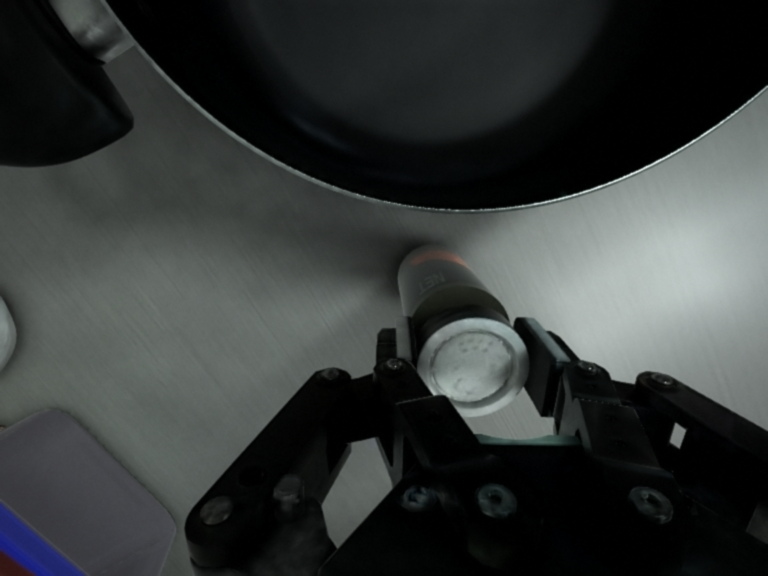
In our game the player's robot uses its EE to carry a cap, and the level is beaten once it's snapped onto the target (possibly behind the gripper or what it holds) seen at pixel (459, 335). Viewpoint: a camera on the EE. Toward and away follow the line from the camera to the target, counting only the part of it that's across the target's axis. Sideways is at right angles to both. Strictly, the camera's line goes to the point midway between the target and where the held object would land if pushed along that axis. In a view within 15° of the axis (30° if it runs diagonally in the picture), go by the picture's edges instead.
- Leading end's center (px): (465, 352)
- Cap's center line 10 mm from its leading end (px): (470, 366)
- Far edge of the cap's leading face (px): (483, 393)
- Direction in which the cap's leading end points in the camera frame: [-0.01, -0.35, 0.94]
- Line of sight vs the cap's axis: 31.7 degrees
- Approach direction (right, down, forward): [0.00, -0.29, 0.96]
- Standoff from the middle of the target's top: 5.1 mm
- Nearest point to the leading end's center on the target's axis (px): (461, 340)
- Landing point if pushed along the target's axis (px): (462, 347)
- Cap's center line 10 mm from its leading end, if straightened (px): (470, 364)
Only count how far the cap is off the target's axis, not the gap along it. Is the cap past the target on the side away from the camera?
Yes
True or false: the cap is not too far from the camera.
False
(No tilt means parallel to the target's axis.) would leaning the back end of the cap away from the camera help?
no
